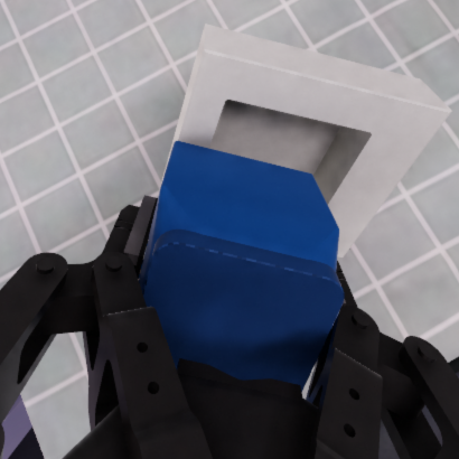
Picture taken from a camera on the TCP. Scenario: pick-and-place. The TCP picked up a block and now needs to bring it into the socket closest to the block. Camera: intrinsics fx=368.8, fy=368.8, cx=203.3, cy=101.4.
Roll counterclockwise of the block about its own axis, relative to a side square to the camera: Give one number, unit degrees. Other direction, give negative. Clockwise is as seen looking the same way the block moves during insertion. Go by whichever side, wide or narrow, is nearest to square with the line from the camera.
-16
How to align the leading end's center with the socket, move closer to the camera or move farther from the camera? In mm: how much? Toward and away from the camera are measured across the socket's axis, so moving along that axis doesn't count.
13 mm closer
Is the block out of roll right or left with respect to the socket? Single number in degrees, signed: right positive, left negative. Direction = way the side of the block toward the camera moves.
-1
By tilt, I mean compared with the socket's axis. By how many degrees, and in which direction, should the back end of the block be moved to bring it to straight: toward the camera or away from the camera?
15°, away from the camera
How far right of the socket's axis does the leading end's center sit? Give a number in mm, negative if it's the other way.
-24
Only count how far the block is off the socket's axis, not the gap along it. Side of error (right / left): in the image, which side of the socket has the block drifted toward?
Left
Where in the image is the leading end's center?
(226, 216)
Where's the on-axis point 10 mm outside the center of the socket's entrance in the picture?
(277, 188)
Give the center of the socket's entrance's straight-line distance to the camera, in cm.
17.4 cm
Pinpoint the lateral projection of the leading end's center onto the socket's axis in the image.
(277, 190)
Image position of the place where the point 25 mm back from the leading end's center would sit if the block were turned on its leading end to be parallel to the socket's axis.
(228, 266)
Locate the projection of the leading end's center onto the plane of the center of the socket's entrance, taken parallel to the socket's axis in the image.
(225, 198)
